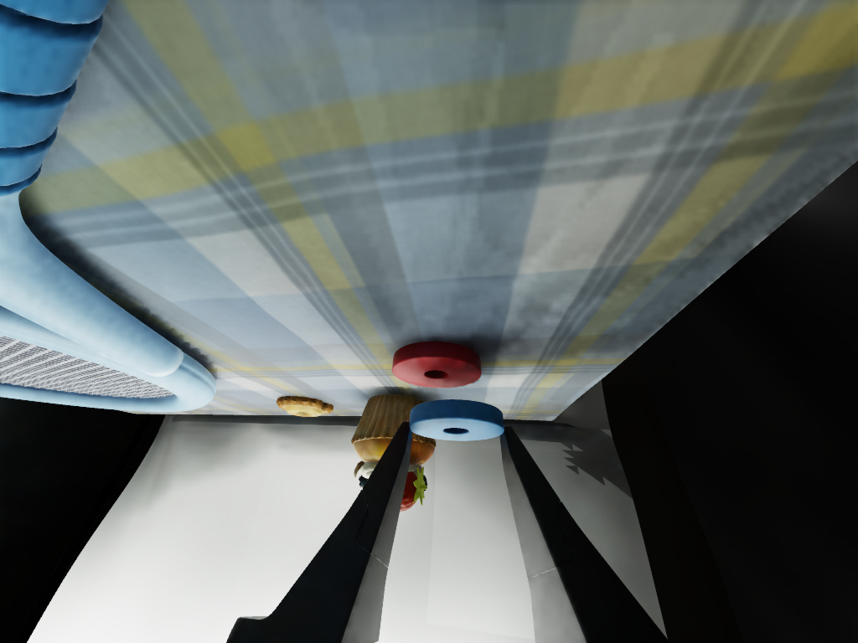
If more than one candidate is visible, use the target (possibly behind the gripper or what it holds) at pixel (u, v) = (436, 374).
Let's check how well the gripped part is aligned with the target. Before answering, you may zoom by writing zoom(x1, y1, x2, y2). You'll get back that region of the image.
zoom(360, 280, 560, 480)
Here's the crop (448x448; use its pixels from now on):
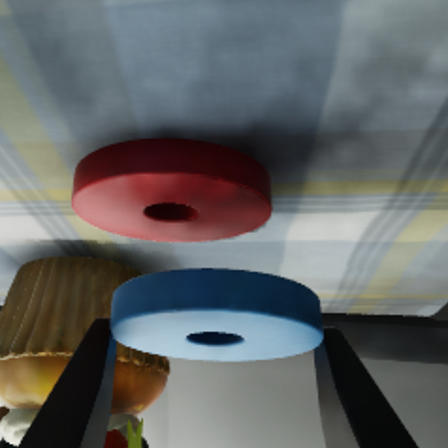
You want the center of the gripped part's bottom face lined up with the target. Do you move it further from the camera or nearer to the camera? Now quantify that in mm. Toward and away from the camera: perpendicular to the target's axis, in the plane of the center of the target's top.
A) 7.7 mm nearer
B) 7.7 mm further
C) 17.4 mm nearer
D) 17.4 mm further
A
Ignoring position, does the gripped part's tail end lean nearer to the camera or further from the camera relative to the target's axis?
nearer
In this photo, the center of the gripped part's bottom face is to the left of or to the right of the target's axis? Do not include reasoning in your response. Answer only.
right
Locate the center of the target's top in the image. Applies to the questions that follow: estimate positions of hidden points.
x=170, y=213
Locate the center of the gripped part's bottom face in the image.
x=214, y=301
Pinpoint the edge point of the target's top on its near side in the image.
x=167, y=173
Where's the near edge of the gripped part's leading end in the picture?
x=218, y=267
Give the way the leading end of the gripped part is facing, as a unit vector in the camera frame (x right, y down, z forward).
[0.05, -0.82, 0.57]
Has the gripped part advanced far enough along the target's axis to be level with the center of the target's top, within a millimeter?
no
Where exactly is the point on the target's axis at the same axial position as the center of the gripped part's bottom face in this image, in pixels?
x=167, y=291
